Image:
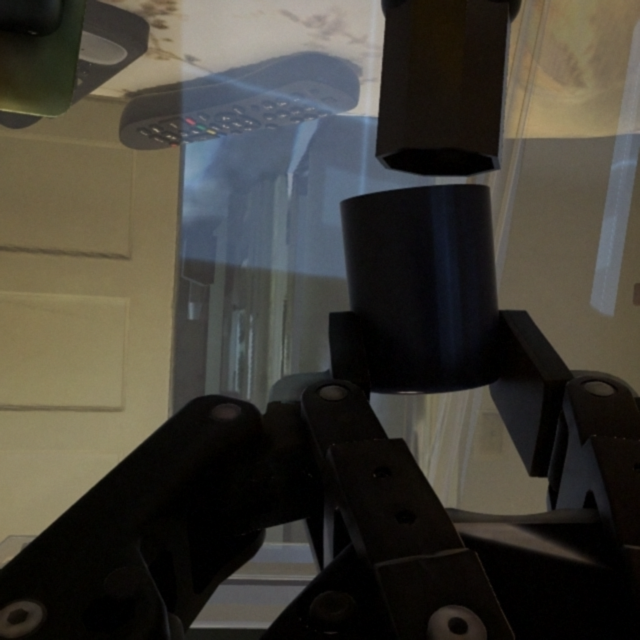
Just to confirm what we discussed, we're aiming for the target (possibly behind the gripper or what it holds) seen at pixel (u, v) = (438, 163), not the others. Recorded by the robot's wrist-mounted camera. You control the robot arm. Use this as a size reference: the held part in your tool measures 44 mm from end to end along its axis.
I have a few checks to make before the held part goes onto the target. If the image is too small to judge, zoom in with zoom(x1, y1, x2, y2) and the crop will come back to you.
zoom(180, 80, 560, 460)
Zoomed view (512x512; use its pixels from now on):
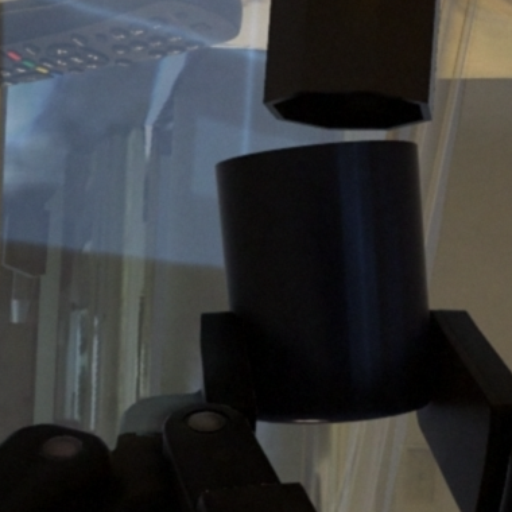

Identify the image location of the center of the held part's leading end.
x=314, y=155

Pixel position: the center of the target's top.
x=348, y=112

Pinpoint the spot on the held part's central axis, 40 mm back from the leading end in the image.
x=333, y=386

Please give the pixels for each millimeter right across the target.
6.0

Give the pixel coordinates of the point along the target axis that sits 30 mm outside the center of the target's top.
x=336, y=290

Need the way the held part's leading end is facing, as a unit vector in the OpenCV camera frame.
[-0.09, -0.99, -0.05]

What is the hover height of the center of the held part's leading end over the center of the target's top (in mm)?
7.0 mm

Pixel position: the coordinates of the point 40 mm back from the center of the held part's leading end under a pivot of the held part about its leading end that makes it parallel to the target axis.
x=298, y=388

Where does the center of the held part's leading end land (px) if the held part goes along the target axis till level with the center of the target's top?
x=317, y=115

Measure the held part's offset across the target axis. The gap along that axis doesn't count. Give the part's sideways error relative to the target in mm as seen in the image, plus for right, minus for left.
-5.1 mm

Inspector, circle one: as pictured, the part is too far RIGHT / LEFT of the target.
Left

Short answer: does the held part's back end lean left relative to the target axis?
no

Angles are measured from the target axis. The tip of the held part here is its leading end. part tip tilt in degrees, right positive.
-9

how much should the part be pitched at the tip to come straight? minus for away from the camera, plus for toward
-5°

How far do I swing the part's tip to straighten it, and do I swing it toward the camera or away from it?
5°, away from the camera

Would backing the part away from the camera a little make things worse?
Yes

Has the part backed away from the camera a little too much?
Yes
